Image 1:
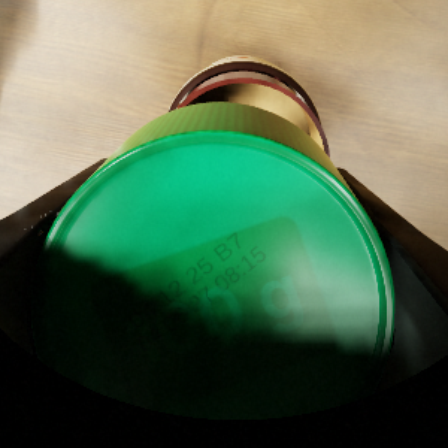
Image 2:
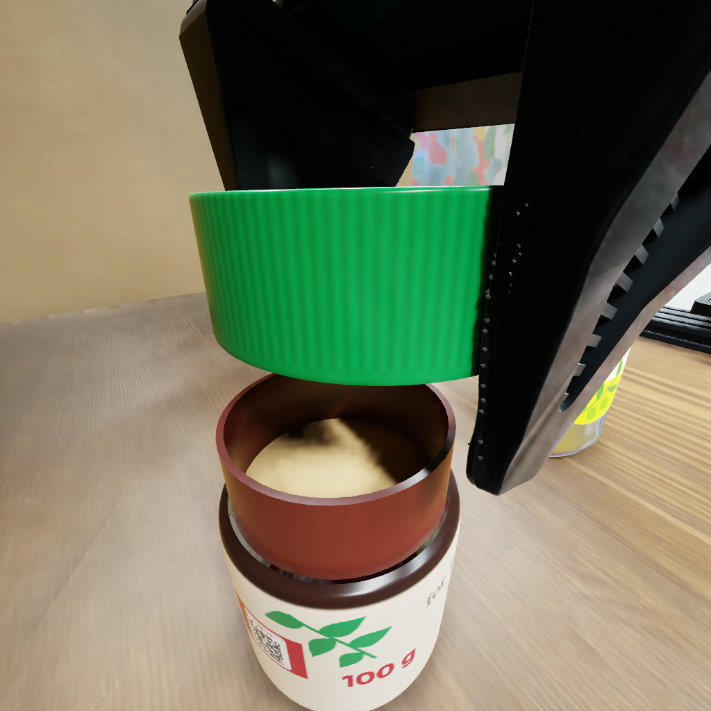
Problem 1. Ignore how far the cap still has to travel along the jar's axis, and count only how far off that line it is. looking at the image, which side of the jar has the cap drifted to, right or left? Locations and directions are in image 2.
right
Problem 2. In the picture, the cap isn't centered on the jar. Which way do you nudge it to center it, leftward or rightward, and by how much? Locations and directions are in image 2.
Leftward, 9.3 mm
